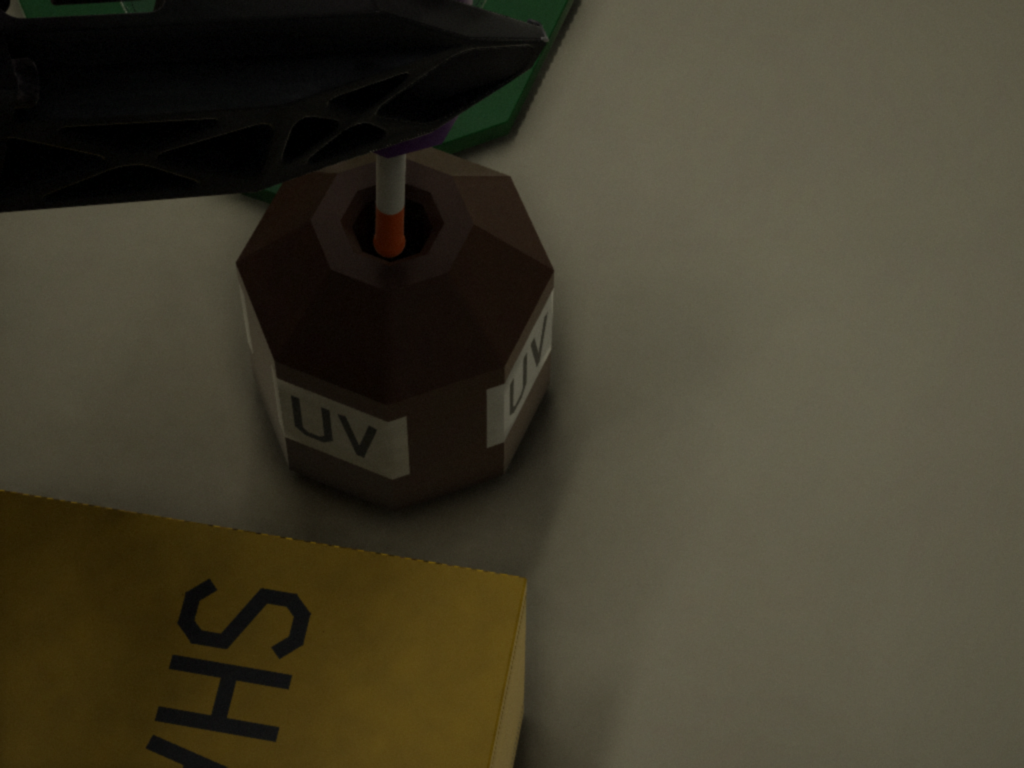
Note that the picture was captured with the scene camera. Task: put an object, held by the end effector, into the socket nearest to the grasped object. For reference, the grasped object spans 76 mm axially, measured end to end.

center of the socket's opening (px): [392, 222]
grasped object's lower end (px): [389, 250]
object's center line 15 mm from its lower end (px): [390, 190]
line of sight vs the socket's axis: 33.6°
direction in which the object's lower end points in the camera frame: [-0.05, 0.51, 0.86]
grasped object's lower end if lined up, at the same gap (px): [391, 212]
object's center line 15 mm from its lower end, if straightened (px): [385, 191]
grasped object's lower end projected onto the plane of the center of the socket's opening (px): [389, 259]
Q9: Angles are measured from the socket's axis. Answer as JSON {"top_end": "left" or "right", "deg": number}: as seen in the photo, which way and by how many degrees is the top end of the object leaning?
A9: {"top_end": "right", "deg": 2.7}
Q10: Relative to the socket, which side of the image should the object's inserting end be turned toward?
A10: Right
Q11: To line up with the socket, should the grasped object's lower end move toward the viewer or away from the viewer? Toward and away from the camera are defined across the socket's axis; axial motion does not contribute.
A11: away
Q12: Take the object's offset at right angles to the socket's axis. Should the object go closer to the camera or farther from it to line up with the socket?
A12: Farther
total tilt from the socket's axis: 2.7°
